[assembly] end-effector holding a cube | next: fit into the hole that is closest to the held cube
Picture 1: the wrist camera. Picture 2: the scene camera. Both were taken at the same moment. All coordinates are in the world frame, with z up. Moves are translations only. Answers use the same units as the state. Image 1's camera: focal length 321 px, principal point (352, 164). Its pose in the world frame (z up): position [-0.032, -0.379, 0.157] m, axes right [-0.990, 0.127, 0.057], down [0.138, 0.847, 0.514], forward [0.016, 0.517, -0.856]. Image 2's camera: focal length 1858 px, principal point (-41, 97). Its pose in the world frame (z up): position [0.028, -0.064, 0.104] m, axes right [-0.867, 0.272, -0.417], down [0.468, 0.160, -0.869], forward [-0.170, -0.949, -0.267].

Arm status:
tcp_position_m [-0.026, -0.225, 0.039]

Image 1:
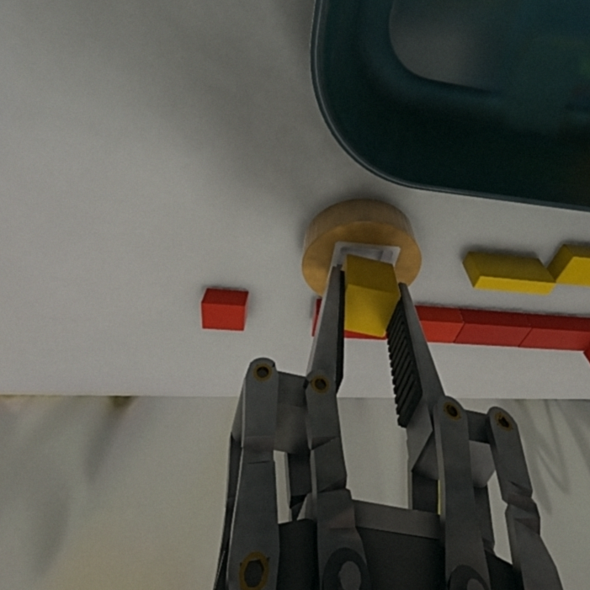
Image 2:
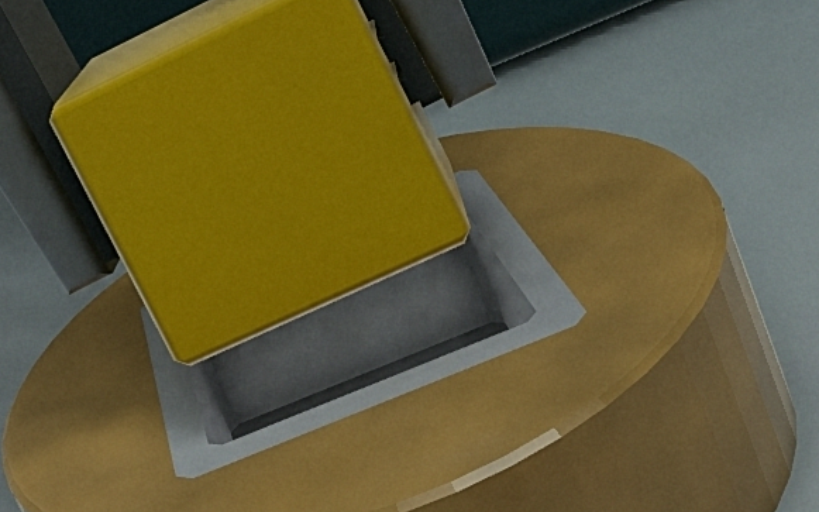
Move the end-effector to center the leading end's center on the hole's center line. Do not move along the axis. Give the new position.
[-0.026, -0.227, 0.039]
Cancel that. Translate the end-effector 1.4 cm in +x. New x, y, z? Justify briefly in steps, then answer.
Now at [-0.026, -0.225, 0.039]
Move by [0.014, 0.000, 0.000]
x: -0.026 + 0.014 = -0.012
y: -0.225 + 0.000 = -0.225
z: 0.039 + 0.000 = 0.039
So: [-0.012, -0.225, 0.039]
